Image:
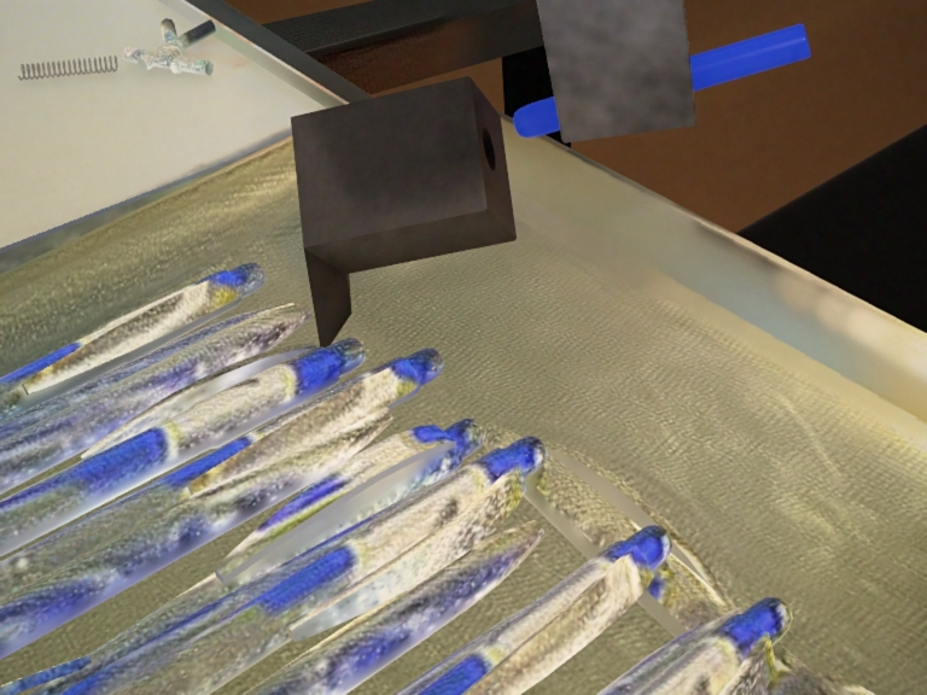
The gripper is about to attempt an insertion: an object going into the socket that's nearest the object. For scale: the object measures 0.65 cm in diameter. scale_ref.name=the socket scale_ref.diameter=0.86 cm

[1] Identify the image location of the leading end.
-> (515, 125)

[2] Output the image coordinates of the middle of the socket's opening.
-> (489, 149)

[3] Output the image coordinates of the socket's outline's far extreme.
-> (493, 147)

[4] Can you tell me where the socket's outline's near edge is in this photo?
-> (484, 150)

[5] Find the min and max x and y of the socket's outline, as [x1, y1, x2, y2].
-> [482, 127, 495, 171]

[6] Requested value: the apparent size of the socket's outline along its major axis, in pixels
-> 45 px

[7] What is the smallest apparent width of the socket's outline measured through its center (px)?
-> 9 px

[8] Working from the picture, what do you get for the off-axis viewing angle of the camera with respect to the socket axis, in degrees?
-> 78.1°

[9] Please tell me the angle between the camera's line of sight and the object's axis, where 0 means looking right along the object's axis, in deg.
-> 78.6°

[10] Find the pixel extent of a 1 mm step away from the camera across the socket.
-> 1.1

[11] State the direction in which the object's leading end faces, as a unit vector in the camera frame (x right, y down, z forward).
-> [-0.93, 0.23, 0.27]

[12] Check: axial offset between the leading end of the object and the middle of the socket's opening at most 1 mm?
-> no

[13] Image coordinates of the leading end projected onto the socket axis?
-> (519, 142)

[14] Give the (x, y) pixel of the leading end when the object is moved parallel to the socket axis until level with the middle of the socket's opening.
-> (485, 131)

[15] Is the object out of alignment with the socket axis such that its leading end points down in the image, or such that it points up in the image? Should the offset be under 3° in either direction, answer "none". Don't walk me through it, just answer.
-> down

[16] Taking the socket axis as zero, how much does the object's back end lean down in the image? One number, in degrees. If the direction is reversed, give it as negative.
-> -3.8
